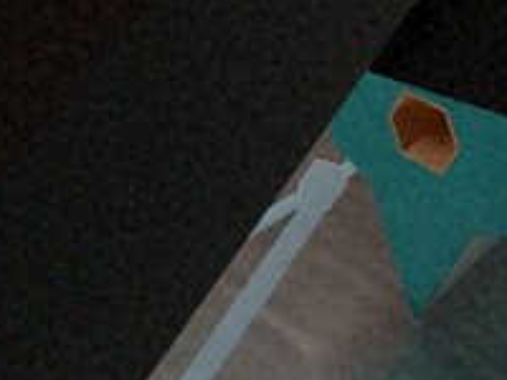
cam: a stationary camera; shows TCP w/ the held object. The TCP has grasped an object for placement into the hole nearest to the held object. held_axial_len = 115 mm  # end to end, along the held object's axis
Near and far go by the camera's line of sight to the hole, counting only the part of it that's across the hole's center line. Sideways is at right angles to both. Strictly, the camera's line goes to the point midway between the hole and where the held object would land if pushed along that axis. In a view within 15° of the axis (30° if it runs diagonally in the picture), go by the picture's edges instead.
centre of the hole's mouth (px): (423, 132)
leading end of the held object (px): (335, 165)
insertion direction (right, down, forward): [0.54, -0.45, 0.71]
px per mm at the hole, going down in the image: 8.9
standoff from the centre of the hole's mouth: 13.2 mm
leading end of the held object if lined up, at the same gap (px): (348, 192)
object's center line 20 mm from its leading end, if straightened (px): (199, 269)

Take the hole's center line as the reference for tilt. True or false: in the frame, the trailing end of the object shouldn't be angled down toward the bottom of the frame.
True

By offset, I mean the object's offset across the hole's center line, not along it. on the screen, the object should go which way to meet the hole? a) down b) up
a

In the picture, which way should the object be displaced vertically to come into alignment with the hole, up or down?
Down
